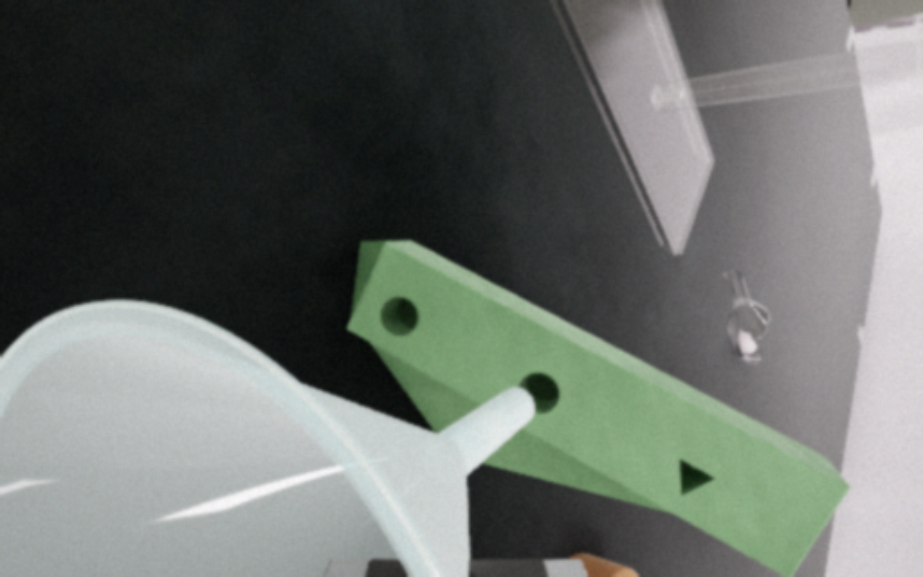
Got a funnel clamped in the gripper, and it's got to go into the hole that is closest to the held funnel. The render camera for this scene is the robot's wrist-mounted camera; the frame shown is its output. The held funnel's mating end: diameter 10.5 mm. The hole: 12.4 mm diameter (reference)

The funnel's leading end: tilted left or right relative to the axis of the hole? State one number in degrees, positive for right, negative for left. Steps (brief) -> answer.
Leading end at [517, 405]
50 mm back along its center line: [417, 479]
If it were straight, that would be at [469, 472]
The difference has a component of 53.9 px left
At about 4.92 px/mm, that's 53.9 / 4.92 = 11.0 mm
Its back end leans asin(11.0 / 50) = 13° that way, so its leading end points right
Answer: 13
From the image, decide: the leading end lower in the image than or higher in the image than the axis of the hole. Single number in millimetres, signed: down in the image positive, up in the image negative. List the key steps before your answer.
Leading end at [517, 405], hole at [538, 393]
Gap along the axis ≈ 22.2 mm
Pushed straight in, it lands at [530, 386]
Its miss has a component of 6.4 px up in the image
Scale that way ≈ 3.3 px/mm
Offset = 6.4 / 3.3 = 1.9 mm
Answer: -1.9
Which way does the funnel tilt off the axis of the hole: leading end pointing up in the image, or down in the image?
Up
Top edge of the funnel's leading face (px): [516, 387]
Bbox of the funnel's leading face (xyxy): [499, 386, 535, 424]
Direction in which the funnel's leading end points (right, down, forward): [0.47, -0.14, 0.87]
